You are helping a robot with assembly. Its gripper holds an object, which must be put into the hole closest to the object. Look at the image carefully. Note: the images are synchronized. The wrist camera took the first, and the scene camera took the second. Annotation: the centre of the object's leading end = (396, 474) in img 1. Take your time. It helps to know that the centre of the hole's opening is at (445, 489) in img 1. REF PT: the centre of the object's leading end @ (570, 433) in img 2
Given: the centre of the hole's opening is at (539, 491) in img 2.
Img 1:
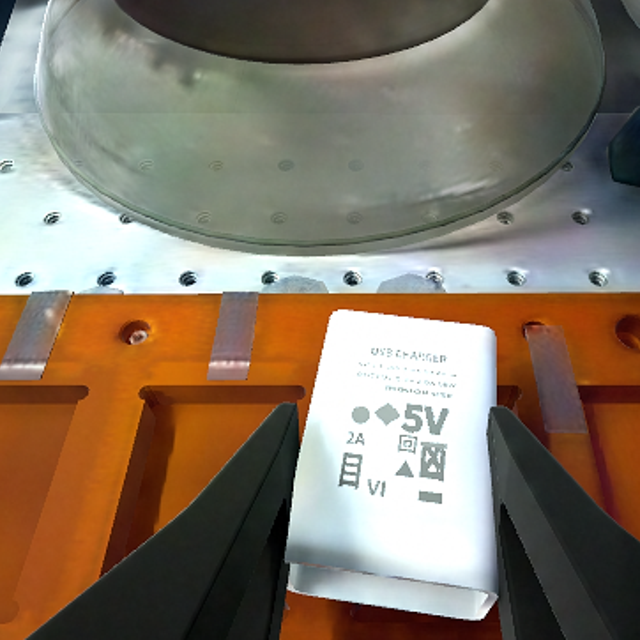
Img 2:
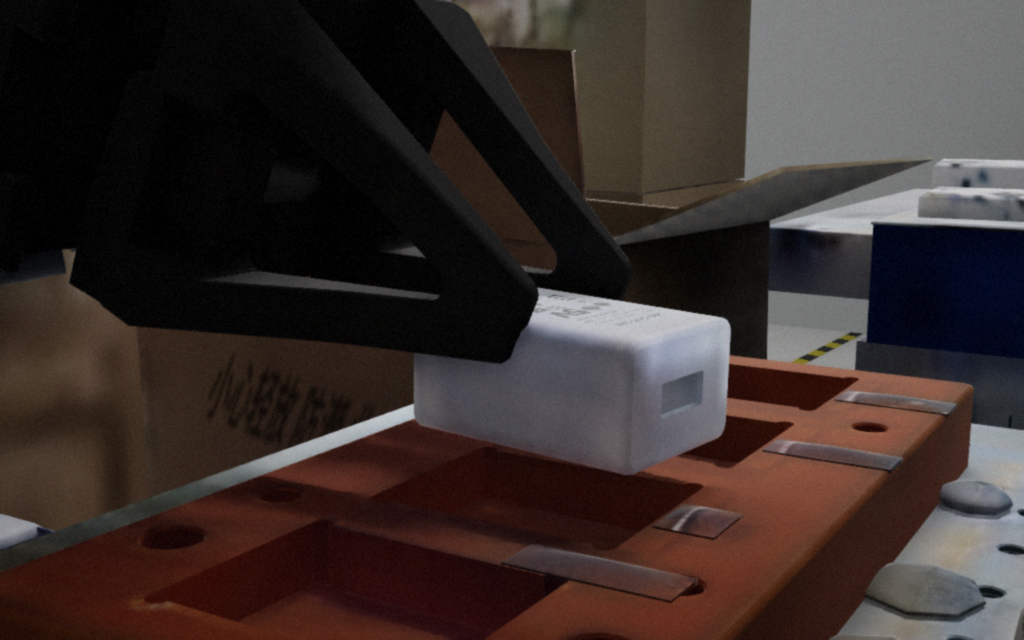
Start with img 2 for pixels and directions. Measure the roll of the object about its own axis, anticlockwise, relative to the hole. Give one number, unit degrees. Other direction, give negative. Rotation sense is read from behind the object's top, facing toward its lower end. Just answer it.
-8
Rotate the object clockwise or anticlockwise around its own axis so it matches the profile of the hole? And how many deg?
8 degrees anticlockwise
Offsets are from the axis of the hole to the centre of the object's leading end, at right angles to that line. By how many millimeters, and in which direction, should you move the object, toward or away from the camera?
8.9 mm toward the camera
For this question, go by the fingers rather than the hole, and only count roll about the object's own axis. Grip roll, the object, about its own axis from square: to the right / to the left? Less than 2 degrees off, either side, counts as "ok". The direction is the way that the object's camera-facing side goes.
left
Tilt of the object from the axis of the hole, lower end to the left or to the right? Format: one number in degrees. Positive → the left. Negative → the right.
0
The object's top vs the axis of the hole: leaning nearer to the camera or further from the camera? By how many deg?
0 degrees
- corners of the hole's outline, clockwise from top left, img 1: (355, 383), (520, 384), (559, 624), (350, 624)
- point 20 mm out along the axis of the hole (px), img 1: (455, 454)
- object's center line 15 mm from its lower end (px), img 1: (399, 444)
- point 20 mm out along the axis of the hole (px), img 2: (540, 380)
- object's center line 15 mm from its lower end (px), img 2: (572, 352)
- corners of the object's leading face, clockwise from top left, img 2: (416, 429), (526, 395), (727, 437), (626, 480)
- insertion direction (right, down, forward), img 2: [-0.01, 0.98, 0.18]
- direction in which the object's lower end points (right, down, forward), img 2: [-0.01, 0.98, 0.19]
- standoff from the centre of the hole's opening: 8.3 mm
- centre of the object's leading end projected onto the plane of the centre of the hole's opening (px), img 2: (569, 477)
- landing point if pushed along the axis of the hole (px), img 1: (395, 487)
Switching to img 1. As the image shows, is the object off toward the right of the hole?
No
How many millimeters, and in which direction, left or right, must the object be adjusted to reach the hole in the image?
10.2 mm, right
